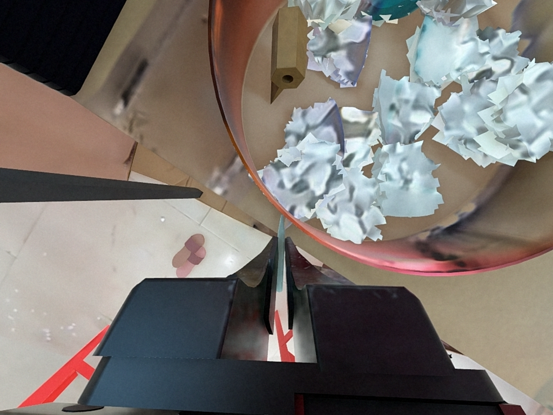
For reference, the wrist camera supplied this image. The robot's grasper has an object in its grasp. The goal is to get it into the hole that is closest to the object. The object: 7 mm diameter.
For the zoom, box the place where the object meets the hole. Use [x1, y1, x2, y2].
[220, 10, 470, 260]
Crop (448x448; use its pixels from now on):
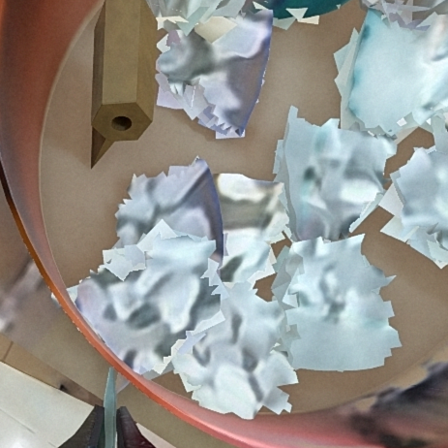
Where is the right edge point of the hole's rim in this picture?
(132, 123)
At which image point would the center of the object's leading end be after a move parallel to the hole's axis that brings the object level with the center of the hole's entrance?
(122, 119)
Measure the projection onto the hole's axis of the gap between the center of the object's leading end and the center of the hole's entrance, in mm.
109.1 mm
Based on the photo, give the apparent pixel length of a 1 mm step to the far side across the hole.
1.6
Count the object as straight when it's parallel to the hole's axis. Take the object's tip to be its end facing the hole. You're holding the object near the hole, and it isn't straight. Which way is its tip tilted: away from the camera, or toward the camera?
toward
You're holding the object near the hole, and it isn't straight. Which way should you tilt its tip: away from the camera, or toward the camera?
away
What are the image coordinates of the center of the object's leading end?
(111, 367)
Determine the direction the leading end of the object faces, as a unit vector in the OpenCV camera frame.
[0.03, -0.95, -0.32]
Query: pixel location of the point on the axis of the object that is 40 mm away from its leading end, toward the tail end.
(108, 441)
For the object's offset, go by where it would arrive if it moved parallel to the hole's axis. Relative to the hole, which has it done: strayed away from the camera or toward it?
toward
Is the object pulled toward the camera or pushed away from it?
pulled
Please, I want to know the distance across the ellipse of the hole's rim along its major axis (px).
21 px
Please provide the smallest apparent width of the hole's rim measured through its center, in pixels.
15 px
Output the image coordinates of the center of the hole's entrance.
(121, 123)
